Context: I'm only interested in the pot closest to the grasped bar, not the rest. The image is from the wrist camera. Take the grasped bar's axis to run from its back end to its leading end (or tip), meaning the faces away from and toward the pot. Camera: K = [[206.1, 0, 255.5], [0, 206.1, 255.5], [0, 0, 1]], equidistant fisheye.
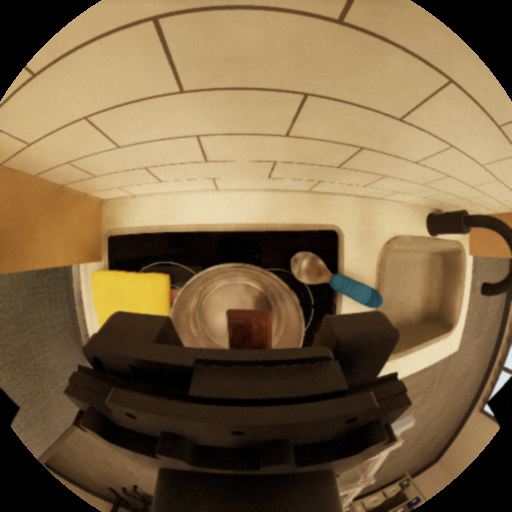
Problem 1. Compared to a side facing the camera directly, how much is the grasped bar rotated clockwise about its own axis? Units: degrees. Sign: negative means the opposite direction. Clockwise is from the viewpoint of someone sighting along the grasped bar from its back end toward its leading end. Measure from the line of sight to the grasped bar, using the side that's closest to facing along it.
-11
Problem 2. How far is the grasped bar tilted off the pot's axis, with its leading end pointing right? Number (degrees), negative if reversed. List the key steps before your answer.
Leading end at [250, 350]
10 mm back along its center line: [249, 356]
If it were straight, that would be at [250, 356]
The difference has a component of 1.9 px left
At about 1.34 px/mm, that's 1.9 / 1.34 = 1.4 mm
Its back end leans asin(1.4 / 10) = 8° that way, so its leading end points right
Answer: 8
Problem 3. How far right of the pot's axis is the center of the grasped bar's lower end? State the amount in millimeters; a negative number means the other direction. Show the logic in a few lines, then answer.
Leading end at [250, 350], pot at [236, 334]
Gap along the axis ≈ 12.7 mm
Pushed straight in, it lands at [249, 343]
Its miss has a component of 12.6 px right
Scale that way ≈ 1.19 px/mm
Offset = 12.6 / 1.19 = 10.6 mm
Answer: 10.6
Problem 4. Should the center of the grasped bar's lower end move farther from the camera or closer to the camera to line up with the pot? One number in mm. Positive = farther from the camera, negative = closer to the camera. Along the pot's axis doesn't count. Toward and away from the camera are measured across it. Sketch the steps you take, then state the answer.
Leading end at [250, 350], pot at [236, 334]
Gap along the axis ≈ 12.7 mm
Pushed straight in, it lands at [249, 343]
Its miss has a component of 8.7 px farther from the camera
Scale that way ≈ 1.04 px/mm
Offset = 8.7 / 1.04 = 8.4 mm
Answer: -8.4
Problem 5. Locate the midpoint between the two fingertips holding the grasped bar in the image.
[249, 353]
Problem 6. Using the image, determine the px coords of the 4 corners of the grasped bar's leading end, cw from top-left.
[226, 308], [272, 309], [271, 383], [231, 382]
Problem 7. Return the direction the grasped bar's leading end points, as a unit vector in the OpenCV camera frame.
[0.07, -0.08, 0.99]
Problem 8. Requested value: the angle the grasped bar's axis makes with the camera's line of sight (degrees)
31
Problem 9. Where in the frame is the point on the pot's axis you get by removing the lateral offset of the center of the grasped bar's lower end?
[236, 341]
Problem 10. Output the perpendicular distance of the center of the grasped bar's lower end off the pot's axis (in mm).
13.5
